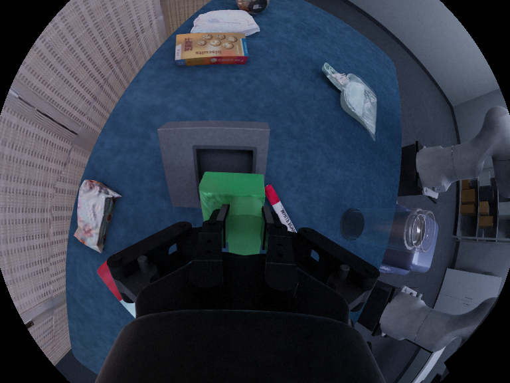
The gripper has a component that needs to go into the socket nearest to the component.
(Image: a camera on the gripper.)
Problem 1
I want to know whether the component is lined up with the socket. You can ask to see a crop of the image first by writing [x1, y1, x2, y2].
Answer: [160, 120, 300, 260]
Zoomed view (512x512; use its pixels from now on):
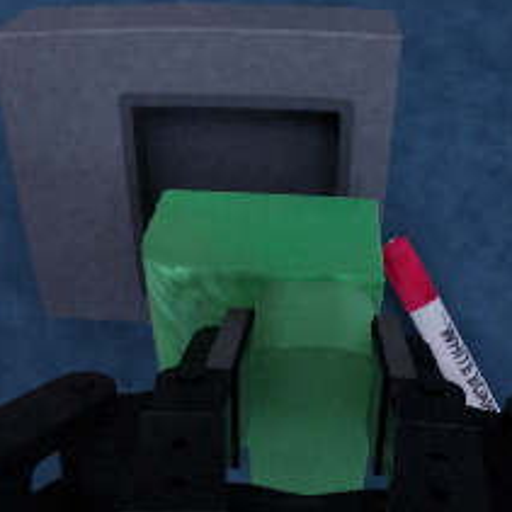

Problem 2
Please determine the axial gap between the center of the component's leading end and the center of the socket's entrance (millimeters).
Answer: 22 mm

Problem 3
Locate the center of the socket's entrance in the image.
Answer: (236, 206)

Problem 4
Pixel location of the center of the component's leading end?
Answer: (268, 284)

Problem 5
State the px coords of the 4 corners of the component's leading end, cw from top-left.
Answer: (162, 187), (377, 196), (359, 365), (180, 356)

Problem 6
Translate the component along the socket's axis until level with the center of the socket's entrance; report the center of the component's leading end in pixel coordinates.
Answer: (273, 244)

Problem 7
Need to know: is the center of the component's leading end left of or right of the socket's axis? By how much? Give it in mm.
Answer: Right, 14 mm

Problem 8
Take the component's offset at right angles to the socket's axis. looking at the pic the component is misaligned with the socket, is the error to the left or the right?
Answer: to the right

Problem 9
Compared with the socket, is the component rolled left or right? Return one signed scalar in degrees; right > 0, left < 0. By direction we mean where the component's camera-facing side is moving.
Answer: 0

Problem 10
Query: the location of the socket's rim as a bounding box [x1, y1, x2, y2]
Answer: [130, 105, 341, 294]

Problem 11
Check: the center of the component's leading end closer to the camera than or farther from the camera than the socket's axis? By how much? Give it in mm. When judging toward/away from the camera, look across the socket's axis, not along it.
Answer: Farther, 12 mm

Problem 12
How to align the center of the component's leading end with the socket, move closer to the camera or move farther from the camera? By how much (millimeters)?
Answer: Closer, 12 mm

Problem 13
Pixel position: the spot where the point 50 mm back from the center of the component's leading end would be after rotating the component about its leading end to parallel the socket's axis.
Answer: (256, 408)

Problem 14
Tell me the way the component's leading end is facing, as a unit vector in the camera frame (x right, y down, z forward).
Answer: [-0.01, -0.58, 0.81]

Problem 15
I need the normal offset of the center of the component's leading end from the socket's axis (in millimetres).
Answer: 18 mm

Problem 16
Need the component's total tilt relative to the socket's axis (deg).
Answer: 1°
